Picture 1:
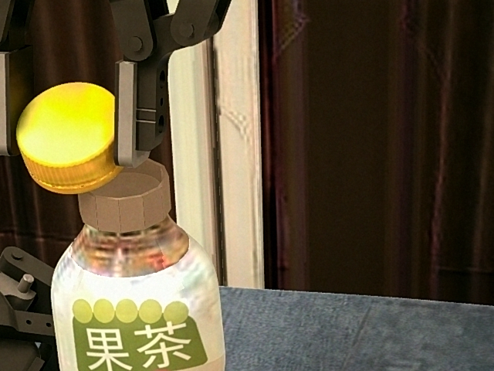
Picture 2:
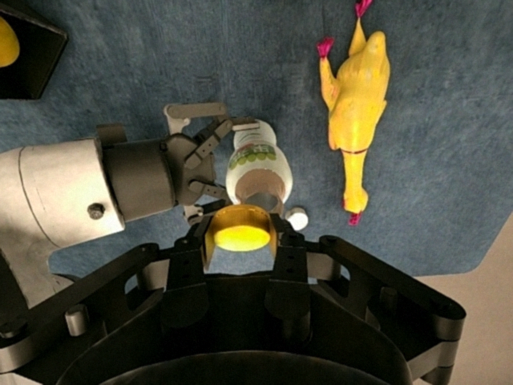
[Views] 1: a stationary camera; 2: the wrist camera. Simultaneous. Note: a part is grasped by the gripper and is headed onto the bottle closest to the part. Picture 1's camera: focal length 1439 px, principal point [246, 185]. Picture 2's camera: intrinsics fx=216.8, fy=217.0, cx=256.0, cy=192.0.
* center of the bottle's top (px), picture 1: [122, 177]
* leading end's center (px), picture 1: [79, 151]
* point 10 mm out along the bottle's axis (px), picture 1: [120, 153]
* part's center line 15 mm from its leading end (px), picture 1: [69, 125]
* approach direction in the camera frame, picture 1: [0.04, 0.88, 0.48]
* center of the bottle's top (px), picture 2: [262, 209]
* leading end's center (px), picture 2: [241, 218]
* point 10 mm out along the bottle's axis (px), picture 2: [263, 217]
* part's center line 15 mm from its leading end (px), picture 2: [241, 238]
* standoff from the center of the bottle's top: 9.7 mm
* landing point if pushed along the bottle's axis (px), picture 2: [241, 211]
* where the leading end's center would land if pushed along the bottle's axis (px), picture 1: [81, 175]

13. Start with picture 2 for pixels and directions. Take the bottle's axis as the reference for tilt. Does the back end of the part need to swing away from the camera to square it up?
No

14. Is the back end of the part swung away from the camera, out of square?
Yes
